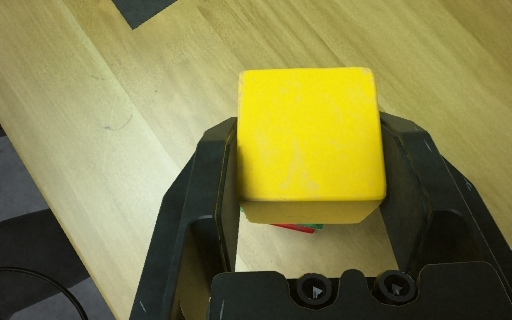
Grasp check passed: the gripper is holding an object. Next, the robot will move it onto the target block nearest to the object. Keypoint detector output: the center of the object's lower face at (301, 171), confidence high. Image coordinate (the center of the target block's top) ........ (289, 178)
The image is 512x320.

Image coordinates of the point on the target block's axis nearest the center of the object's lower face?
(288, 167)
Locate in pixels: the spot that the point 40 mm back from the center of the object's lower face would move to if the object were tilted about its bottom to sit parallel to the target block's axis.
(305, 150)
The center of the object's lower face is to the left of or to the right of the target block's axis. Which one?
right
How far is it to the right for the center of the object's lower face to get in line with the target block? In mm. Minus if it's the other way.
-4.8
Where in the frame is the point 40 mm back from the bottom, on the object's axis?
(308, 129)
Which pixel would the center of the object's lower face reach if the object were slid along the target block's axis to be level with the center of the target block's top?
(299, 181)
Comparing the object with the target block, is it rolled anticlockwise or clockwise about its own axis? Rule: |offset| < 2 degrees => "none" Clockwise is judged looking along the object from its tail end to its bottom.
anticlockwise
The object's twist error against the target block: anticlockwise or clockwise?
The twist error is anticlockwise.
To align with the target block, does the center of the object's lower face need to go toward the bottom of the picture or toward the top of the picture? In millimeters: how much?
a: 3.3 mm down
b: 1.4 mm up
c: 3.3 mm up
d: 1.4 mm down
b
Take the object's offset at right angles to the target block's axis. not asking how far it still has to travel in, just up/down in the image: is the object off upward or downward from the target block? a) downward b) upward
a
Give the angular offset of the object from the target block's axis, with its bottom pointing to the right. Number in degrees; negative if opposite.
-1
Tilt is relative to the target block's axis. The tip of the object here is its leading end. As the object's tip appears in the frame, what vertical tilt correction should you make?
Tip tilted up
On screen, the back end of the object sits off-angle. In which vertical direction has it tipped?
Up
